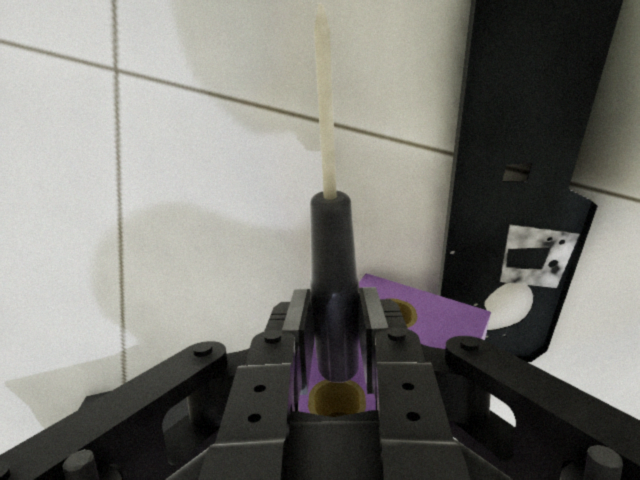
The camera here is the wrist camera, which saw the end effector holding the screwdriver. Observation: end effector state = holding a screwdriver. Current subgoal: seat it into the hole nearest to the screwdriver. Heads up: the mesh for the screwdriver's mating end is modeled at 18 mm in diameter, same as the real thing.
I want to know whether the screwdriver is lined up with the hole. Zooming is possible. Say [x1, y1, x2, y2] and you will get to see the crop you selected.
[180, 230, 430, 480]
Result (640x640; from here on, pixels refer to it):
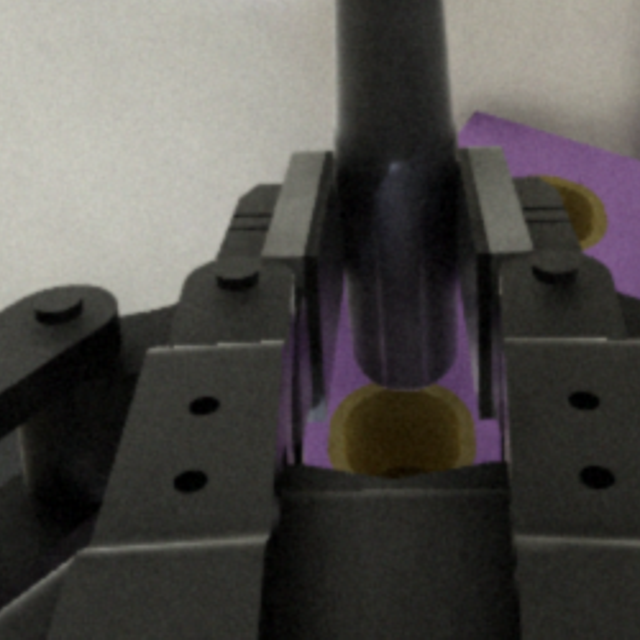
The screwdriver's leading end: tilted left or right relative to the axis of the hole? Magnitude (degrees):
0°
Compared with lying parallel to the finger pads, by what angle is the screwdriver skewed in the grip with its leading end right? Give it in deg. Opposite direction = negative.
0
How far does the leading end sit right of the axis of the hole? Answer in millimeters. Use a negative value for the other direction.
1.3
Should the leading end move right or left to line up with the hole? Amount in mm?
Left, 1.3 mm
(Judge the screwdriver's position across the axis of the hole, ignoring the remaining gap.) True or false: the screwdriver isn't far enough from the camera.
False
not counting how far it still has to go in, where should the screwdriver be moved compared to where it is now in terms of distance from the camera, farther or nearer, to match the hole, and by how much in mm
nearer, 5.2 mm
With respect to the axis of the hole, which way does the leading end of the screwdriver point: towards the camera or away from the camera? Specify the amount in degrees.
0°
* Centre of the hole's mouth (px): (401, 436)
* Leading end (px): (405, 357)
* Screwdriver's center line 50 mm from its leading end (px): (394, 118)
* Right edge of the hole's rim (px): (462, 434)
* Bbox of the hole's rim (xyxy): [342, 386, 461, 492]
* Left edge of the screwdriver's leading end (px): (357, 359)
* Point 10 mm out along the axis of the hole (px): (399, 398)
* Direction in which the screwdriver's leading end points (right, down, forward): [0.06, 0.85, 0.53]
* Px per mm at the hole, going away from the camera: 5.1
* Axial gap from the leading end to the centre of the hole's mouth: 13.8 mm
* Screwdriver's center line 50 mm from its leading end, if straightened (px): (396, 119)
